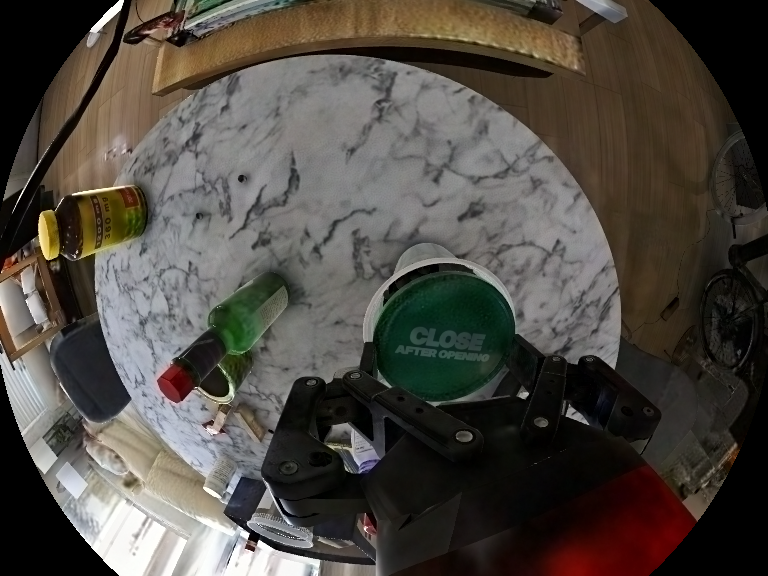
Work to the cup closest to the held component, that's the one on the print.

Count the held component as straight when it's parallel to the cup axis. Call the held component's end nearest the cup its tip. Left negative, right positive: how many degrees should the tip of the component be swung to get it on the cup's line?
4°
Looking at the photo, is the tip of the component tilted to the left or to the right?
To the left.
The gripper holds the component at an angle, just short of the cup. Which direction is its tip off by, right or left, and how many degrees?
Left, 4 degrees
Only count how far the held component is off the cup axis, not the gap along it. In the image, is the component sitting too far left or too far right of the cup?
Right
